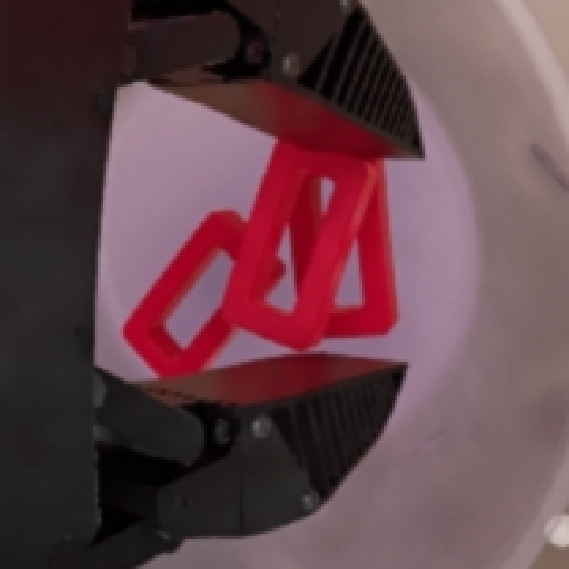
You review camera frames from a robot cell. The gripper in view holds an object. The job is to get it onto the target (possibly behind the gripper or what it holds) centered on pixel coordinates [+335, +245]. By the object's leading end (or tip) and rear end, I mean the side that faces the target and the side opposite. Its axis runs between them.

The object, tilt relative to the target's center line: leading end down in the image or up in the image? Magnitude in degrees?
8 deg down
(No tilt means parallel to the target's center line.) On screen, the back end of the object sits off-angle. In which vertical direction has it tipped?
Up
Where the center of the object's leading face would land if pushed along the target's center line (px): (308, 242)
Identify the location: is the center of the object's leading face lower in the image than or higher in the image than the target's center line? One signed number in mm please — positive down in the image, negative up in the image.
-2.8
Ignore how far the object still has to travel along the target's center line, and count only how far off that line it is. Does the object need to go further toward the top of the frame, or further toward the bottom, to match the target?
Further toward the bottom
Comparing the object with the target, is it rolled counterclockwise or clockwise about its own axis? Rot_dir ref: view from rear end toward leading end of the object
Clockwise
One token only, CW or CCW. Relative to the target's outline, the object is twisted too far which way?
CW
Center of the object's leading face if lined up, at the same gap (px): (330, 246)
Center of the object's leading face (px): (304, 243)
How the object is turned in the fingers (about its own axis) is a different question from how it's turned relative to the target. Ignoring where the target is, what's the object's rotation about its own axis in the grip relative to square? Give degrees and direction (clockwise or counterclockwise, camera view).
15° clockwise
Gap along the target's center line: 3.6 mm
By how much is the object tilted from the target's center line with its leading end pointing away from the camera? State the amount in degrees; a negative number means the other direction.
4
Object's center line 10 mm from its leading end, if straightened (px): (290, 248)
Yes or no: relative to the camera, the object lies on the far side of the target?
Yes
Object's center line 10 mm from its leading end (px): (291, 242)
